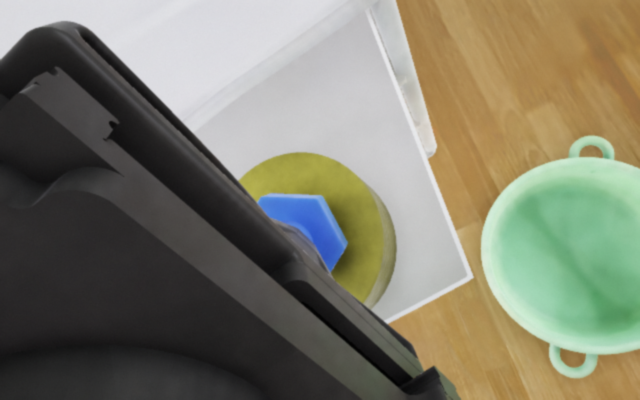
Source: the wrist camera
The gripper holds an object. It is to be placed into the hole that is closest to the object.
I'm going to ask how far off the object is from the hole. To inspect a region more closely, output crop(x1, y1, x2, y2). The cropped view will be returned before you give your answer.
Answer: crop(140, 90, 400, 350)
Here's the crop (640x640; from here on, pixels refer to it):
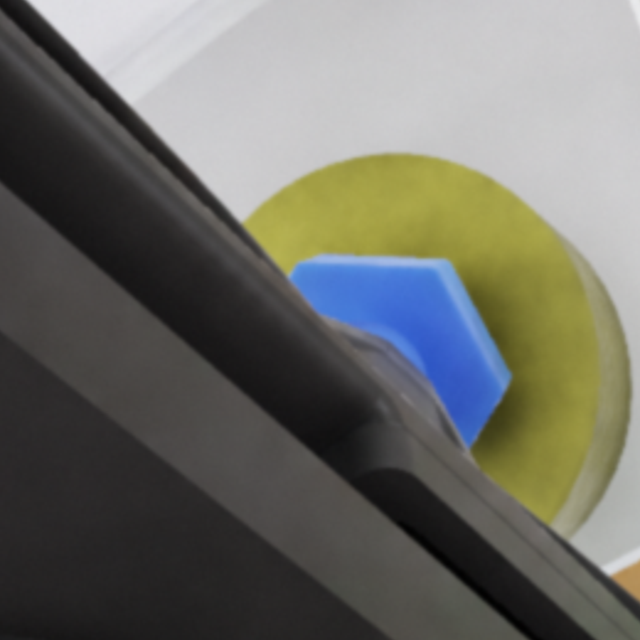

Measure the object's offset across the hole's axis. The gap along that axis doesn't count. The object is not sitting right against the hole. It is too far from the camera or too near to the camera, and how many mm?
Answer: Too near to the camera, by 5.9 mm.

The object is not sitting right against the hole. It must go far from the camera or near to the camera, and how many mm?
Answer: Far from the camera, by 5.9 mm.

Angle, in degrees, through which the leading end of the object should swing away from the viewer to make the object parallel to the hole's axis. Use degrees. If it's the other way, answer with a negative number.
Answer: -13

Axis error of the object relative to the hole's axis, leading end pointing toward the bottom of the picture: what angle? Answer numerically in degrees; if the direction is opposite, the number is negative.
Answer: -14

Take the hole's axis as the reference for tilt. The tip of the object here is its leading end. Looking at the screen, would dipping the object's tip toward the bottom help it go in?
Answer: Yes
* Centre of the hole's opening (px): [371, 374]
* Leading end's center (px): [382, 369]
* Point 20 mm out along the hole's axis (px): [327, 365]
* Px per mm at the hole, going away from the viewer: 4.6
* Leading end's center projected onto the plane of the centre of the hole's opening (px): [400, 373]
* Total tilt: 19°
